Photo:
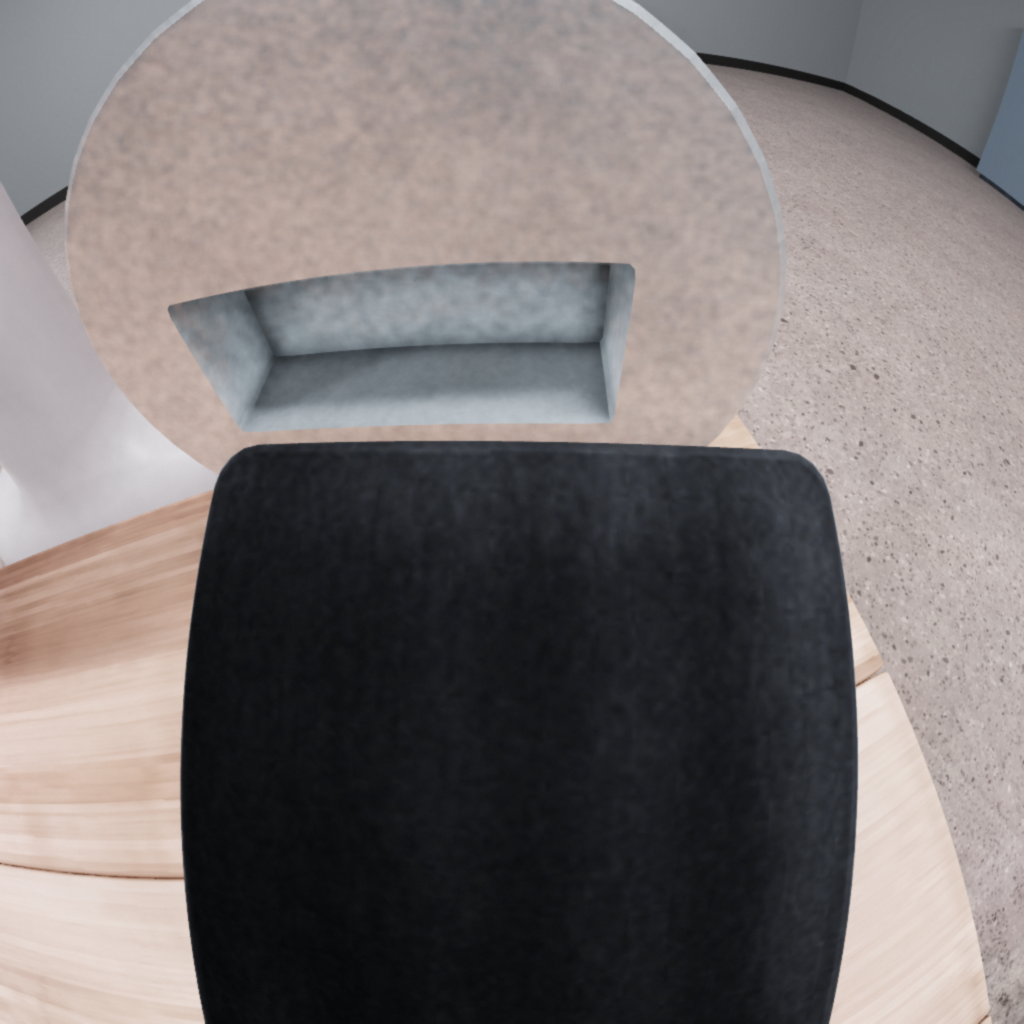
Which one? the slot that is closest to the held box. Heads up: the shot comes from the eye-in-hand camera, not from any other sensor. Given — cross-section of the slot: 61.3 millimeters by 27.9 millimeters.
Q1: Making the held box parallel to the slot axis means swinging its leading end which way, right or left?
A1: right

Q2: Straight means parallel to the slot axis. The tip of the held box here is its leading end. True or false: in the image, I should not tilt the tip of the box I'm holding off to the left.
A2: True

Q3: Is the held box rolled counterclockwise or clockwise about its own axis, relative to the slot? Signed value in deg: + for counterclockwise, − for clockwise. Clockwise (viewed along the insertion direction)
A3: -1.0

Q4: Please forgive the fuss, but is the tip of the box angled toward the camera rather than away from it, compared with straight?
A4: Yes

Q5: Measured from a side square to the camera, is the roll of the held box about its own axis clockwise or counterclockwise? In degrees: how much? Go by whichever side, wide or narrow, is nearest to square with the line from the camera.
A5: 1.2° counterclockwise

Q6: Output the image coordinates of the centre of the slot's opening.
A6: (391, 357)

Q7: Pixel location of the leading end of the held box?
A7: (517, 488)

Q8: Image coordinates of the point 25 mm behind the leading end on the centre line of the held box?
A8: (514, 721)

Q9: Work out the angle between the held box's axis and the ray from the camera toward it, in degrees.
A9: 66.5

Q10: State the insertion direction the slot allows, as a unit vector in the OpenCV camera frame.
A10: [0.03, -0.86, 0.51]

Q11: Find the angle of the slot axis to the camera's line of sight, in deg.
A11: 43.8

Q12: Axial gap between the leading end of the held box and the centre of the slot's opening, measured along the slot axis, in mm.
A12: 19.1 mm

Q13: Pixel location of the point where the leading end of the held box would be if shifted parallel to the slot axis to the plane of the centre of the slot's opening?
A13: (520, 369)

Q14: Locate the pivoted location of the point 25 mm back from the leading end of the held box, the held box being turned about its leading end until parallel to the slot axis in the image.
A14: (510, 719)

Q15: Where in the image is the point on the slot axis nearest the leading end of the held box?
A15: (362, 474)

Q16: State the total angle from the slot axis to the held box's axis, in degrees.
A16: 10.1

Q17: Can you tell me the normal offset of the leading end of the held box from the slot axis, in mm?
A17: 17.3
